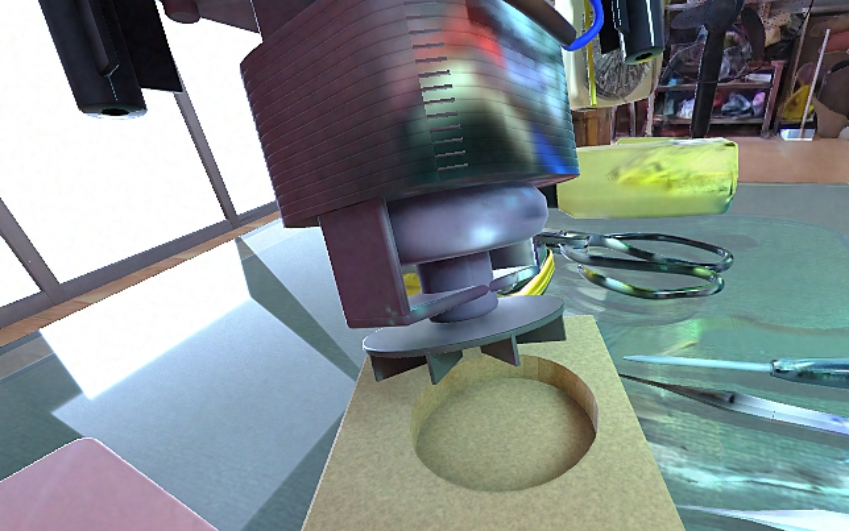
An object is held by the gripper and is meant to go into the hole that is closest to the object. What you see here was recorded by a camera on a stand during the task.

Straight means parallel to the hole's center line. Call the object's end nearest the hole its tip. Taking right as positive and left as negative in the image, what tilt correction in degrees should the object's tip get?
-5.0°
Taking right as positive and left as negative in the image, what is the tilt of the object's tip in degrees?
5.0°
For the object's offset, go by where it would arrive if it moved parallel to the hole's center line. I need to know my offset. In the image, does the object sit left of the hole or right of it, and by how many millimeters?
Left of it, 8.8 mm
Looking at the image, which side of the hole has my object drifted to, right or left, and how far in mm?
Left, 8.8 mm
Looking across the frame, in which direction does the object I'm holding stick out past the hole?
To the left.
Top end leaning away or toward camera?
away
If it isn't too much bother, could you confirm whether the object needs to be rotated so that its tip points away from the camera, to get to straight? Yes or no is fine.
Yes
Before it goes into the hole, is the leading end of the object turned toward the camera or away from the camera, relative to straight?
toward
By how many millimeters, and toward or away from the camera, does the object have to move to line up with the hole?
4.6 mm toward the camera.
